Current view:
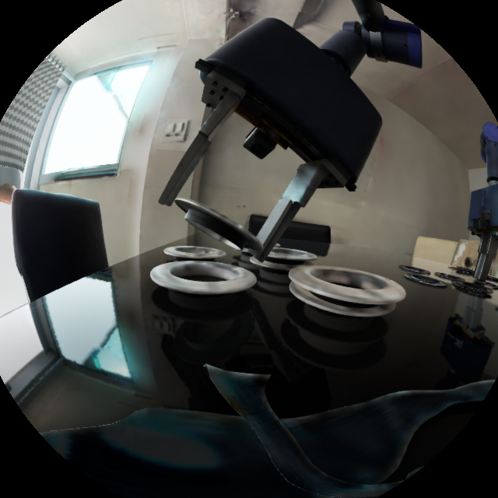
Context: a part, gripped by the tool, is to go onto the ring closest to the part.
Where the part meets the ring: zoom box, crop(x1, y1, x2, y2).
crop(90, 140, 300, 350)
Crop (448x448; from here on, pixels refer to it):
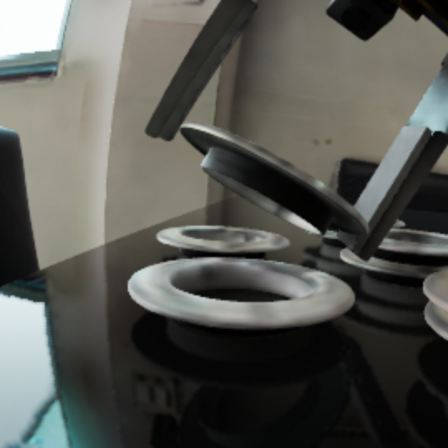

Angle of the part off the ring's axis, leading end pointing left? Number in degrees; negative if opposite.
24.9

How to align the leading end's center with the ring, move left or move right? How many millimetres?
left, 4.3 mm

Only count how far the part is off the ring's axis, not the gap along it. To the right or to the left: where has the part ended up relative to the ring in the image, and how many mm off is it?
To the right, 4.3 mm

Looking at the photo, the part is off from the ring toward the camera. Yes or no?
No

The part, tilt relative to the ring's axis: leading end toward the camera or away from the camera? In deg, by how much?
toward, 8.7 deg

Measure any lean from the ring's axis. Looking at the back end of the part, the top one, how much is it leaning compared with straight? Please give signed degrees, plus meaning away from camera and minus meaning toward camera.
+8.7°

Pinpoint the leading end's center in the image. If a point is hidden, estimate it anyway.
[261, 202]

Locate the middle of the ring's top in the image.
[242, 277]

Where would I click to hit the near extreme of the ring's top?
[237, 314]

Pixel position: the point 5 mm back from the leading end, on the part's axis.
[269, 188]

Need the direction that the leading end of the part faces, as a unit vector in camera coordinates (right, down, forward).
[-0.47, 0.88, -0.11]

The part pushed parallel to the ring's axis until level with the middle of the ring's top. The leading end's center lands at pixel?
[256, 271]
